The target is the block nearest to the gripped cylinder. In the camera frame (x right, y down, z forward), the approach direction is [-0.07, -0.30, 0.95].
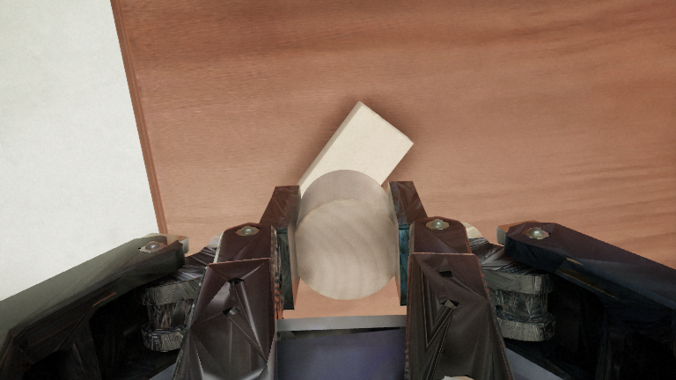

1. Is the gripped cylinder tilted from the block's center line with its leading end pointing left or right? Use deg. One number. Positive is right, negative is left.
4
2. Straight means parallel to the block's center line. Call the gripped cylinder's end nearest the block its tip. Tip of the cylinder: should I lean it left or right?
Left.
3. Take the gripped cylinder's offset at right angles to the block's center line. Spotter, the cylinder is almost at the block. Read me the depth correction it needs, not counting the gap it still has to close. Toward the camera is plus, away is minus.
-9 mm
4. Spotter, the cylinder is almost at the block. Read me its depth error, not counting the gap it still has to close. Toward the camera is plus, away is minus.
+9 mm
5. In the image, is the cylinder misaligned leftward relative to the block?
Yes
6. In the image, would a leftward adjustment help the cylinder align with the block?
No
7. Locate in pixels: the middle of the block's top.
x=346, y=178
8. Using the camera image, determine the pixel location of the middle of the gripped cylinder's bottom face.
x=344, y=213
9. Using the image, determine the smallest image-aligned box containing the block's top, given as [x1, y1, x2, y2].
[280, 104, 414, 247]
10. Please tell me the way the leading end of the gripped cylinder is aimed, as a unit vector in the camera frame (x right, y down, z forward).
[0.01, -0.29, 0.96]
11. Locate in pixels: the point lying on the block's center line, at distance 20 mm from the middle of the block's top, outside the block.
x=351, y=192
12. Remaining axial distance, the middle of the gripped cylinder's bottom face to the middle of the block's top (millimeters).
65 mm
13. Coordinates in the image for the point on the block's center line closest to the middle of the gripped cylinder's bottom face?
x=363, y=235
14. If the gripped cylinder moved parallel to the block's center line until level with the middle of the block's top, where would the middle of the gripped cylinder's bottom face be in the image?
x=333, y=162
